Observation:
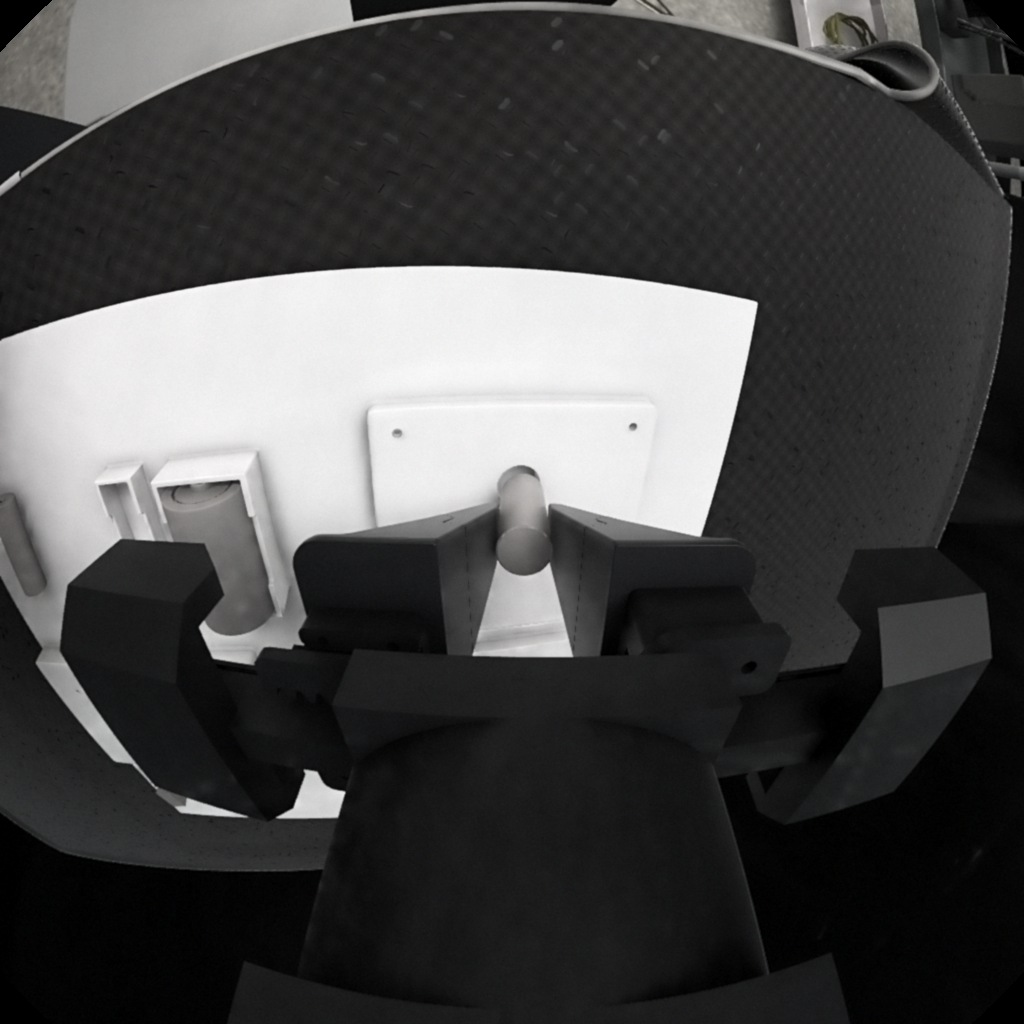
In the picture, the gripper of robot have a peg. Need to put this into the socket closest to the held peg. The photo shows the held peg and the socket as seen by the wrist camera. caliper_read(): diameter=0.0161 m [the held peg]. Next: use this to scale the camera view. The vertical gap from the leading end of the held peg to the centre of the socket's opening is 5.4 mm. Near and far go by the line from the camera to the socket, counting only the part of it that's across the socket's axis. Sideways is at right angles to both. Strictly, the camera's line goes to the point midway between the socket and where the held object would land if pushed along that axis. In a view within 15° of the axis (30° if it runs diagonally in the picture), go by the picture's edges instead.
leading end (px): [522, 493]
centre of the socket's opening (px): [518, 485]
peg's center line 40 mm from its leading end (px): [523, 538]
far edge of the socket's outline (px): [527, 502]
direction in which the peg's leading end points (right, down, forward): [0.01, -0.37, 0.93]
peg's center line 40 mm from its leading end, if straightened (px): [554, 556]

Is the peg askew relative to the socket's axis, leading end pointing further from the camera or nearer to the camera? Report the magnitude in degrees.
further, 15 degrees

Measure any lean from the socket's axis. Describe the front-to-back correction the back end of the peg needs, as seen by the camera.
Leaning away from the camera

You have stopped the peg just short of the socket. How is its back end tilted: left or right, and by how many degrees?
Left, 8°

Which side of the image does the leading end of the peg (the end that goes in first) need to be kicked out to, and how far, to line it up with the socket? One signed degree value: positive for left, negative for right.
8°
